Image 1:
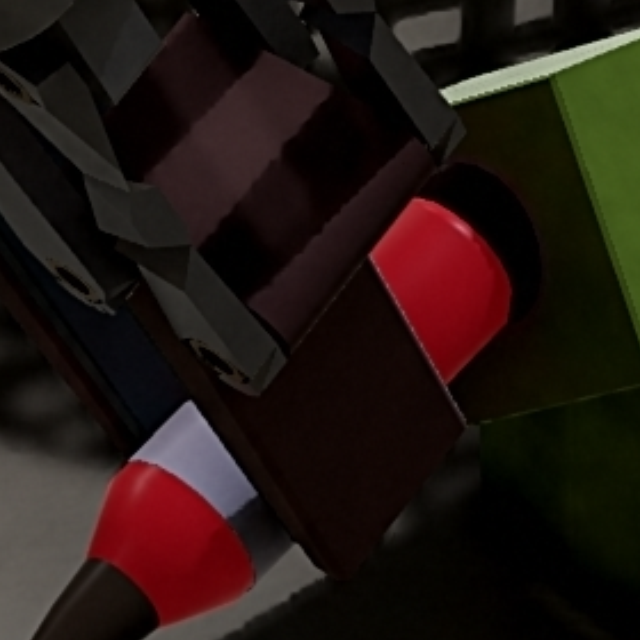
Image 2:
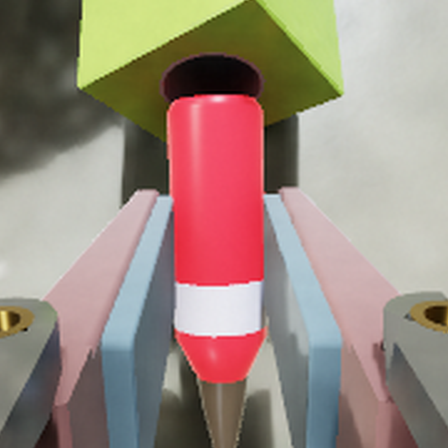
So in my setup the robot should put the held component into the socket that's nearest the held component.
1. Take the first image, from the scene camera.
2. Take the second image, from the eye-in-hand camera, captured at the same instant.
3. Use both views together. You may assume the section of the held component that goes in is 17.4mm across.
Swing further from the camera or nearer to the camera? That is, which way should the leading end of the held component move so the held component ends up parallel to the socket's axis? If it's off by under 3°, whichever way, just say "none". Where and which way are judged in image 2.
further
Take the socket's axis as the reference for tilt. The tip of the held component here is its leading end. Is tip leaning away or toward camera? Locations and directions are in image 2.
toward
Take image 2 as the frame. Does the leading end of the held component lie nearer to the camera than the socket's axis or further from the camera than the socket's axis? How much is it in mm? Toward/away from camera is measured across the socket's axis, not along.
0.6 mm nearer
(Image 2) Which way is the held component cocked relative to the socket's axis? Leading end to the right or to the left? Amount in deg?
0.3° left
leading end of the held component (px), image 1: (455, 253)
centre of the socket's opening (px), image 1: (473, 247)
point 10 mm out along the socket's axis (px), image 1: (409, 274)
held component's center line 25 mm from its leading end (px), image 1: (297, 414)
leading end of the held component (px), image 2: (214, 100)
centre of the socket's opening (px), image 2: (212, 87)
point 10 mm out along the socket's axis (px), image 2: (213, 133)
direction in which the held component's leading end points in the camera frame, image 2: [-0.03, -0.99, -0.13]
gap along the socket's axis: 3.4 mm
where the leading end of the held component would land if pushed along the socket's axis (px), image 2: (213, 85)
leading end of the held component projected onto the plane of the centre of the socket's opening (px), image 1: (477, 244)
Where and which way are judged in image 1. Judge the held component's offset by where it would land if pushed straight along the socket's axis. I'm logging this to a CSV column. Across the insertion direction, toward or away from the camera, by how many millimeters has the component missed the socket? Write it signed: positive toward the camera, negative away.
0.6
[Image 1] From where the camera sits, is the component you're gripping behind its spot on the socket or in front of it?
In front
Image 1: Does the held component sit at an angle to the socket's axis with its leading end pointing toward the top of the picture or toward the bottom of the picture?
up
